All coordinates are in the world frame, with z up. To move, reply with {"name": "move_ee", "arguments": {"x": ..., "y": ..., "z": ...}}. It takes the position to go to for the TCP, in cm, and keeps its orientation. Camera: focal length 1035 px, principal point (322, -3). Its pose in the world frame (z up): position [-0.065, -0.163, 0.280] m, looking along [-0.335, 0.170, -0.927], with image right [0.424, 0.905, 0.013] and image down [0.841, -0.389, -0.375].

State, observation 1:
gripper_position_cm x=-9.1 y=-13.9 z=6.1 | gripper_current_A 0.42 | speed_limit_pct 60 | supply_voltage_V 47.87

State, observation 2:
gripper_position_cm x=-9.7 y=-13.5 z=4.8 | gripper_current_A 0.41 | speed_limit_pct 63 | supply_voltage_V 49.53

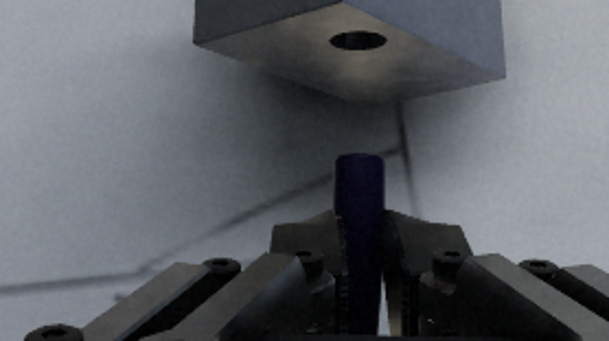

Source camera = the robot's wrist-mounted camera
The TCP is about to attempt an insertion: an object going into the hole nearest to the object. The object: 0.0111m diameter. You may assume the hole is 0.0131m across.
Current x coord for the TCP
-9.7 cm
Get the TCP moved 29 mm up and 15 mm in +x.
{"name": "move_ee", "arguments": {"x": -8.2, "y": -13.5, "z": 7.7}}
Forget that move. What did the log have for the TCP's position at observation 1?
x=-9.1 y=-13.9 z=6.1
